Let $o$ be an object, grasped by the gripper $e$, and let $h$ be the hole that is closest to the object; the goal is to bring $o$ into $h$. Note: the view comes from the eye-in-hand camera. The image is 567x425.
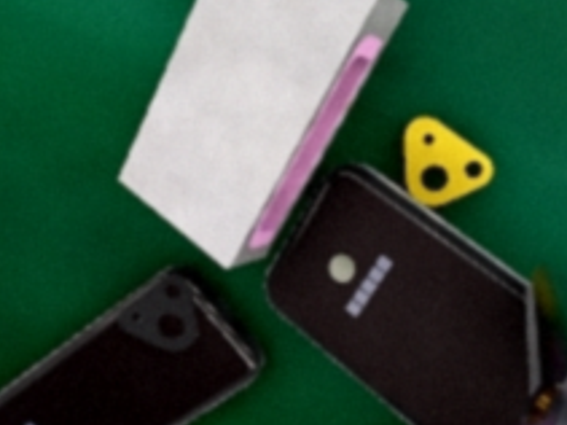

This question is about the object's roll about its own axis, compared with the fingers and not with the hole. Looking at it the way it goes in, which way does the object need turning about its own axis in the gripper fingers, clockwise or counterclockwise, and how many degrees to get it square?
4° counterclockwise
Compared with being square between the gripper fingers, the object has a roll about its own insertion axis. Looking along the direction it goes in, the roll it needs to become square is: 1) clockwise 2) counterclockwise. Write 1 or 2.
2
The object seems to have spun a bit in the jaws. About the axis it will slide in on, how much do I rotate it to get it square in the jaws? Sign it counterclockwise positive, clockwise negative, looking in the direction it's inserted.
4°
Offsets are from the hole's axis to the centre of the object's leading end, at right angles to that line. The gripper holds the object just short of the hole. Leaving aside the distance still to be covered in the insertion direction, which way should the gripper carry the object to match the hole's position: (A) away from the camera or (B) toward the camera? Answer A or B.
B
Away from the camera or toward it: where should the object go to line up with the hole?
Toward it
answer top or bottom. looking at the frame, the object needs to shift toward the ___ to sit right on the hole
top
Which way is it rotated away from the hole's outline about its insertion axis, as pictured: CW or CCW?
CW
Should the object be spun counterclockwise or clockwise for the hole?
Counterclockwise
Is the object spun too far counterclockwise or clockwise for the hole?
Clockwise
